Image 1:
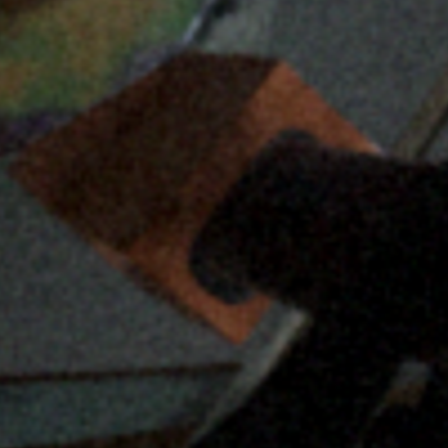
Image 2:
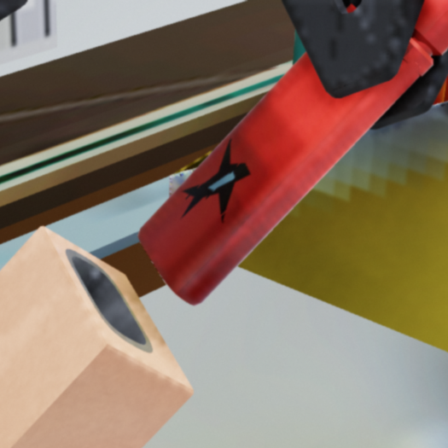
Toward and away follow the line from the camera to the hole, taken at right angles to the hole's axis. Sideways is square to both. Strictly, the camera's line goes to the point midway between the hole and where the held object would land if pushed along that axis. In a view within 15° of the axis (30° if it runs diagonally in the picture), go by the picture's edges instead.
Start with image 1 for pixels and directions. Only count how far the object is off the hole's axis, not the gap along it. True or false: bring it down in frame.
True
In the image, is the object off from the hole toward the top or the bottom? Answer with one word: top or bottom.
top
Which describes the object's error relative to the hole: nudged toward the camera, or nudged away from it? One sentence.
It's nudged toward the camera.
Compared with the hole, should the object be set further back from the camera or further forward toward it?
Further back
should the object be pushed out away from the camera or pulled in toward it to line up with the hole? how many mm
pushed out away from the camera, 7.4 mm
